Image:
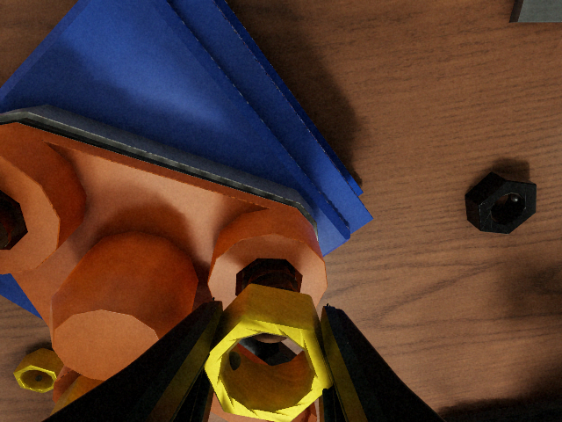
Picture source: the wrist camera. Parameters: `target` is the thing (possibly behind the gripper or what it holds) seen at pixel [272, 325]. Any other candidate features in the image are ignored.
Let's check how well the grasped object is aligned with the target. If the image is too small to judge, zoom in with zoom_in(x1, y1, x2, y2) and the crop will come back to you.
zoom_in(200, 252, 370, 422)
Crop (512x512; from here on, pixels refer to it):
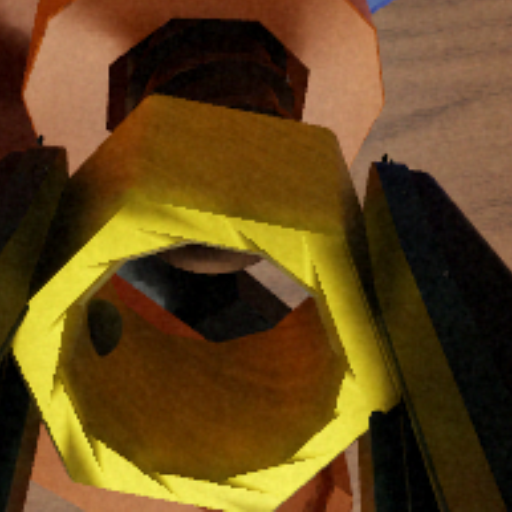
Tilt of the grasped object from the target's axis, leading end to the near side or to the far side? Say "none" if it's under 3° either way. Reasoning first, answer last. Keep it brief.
Leading end at x=212, y=241
10 mm back along its center line: x=205, y=314
If it were straight, that would be at x=218, y=331
The difference has a component of 16.2 px to the near side
At about 7.66 px/mm, that's 16.2 / 7.66 = 2.1 mm
Its tail end leans asin(2.1 / 10) = 12° that way, so its leading end points to the far side
Answer: Far side
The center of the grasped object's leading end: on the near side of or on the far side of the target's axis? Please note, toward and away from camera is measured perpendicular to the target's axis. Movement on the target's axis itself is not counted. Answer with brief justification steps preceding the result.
Leading end at x=212, y=241, target at x=217, y=221
Gap along the axis ≈ 4.7 mm
Pushed straight on, it lands at x=209, y=204
Its miss has a component of 17.3 px to the near side
Scale that way ≈ 7.09 px/mm
Offset = 17.3 / 7.09 = 2.4 mm
Answer: Near side
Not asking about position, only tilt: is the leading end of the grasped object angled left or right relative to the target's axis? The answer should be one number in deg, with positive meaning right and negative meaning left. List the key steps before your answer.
Leading end at x=212, y=241
10 mm back along its center line: x=205, y=314
If it were straight, that would be at x=218, y=331
The difference has a component of 11.0 px left
At about 11.42 px/mm, that's 11.0 / 11.42 = 1.0 mm
Its tail end leans asin(1.0 / 10) = 6° that way, so its leading end points right
Answer: +6
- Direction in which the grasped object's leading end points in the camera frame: [0.02, -0.27, 0.96]
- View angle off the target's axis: 47°
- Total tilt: 13°
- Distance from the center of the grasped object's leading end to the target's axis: 2.6 mm
